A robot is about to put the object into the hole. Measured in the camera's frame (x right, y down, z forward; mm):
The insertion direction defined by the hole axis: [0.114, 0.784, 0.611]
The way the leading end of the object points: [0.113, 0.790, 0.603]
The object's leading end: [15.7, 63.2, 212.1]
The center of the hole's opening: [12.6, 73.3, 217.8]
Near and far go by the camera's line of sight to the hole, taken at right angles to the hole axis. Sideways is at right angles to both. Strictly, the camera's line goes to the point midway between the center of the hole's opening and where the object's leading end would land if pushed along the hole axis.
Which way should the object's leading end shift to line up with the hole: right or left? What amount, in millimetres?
left, 4.5 mm
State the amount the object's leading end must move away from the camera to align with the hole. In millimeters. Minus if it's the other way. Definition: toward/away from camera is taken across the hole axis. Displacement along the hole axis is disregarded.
-1.5
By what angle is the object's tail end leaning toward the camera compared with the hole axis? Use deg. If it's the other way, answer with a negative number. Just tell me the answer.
-1
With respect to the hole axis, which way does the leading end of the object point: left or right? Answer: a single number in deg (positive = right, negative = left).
0
